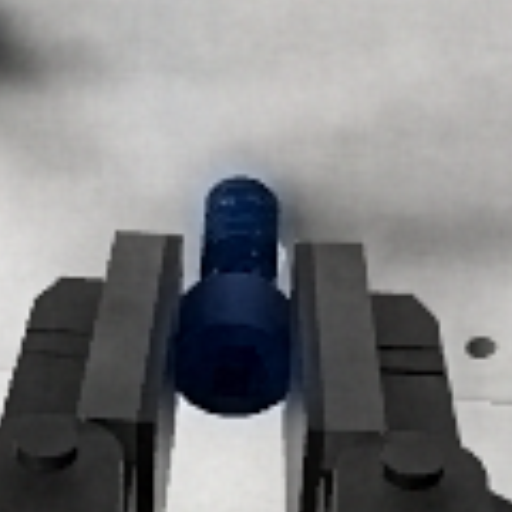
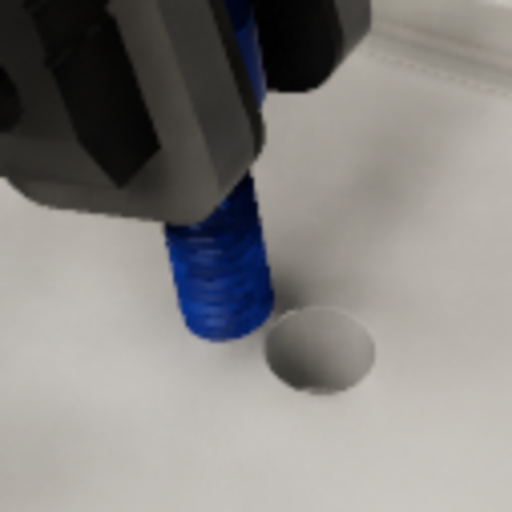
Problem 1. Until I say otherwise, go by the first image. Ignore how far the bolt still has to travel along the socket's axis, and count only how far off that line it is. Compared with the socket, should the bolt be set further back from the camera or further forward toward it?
Further back
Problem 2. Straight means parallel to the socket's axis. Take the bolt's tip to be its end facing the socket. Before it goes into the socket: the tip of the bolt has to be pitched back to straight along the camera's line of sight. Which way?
Toward the lens
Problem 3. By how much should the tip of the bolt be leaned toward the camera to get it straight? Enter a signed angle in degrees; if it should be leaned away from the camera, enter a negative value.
7.3°
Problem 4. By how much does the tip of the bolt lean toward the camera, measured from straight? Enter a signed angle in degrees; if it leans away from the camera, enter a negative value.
-7.3°
